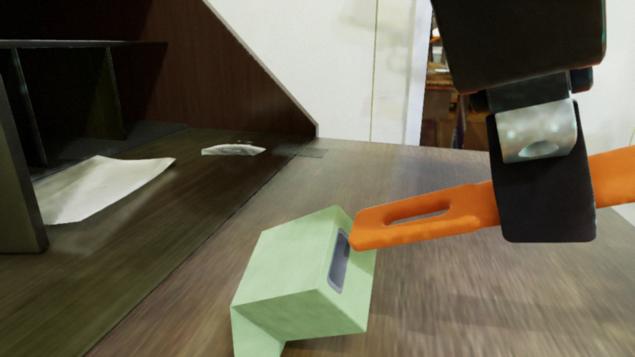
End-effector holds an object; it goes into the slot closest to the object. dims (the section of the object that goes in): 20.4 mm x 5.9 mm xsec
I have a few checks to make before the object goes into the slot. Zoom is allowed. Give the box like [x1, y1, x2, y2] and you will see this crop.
[240, 110, 460, 330]
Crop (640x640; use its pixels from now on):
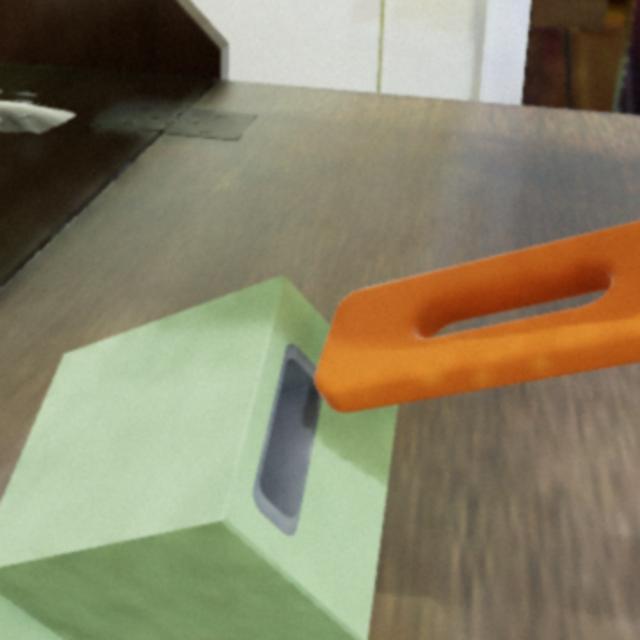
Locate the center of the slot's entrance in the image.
(291, 434)
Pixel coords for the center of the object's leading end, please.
(331, 353)
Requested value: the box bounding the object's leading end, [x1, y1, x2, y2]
[305, 295, 354, 416]
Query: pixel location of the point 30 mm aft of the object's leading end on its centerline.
(536, 309)
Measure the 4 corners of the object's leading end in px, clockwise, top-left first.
(335, 295), (354, 323), (326, 416), (305, 387)
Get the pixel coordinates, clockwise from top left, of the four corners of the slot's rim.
(288, 353), (320, 386), (293, 524), (257, 490)
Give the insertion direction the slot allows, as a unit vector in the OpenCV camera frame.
[-0.77, 0.33, 0.55]
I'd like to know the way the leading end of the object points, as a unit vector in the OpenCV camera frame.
[-0.80, 0.26, 0.54]
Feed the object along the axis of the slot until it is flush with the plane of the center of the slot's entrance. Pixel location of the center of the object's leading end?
(298, 363)
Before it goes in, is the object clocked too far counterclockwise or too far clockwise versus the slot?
clockwise
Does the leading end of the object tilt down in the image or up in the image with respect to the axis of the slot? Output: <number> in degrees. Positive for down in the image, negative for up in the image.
-4
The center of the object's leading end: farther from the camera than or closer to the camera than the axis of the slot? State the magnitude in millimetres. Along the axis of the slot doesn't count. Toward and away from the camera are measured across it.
farther, 6.8 mm
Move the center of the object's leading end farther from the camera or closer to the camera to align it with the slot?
closer
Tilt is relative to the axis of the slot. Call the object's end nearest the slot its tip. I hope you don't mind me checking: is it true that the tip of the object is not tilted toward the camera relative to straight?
No
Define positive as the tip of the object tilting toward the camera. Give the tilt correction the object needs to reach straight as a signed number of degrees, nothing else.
-2
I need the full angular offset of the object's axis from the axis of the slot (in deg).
4 degrees
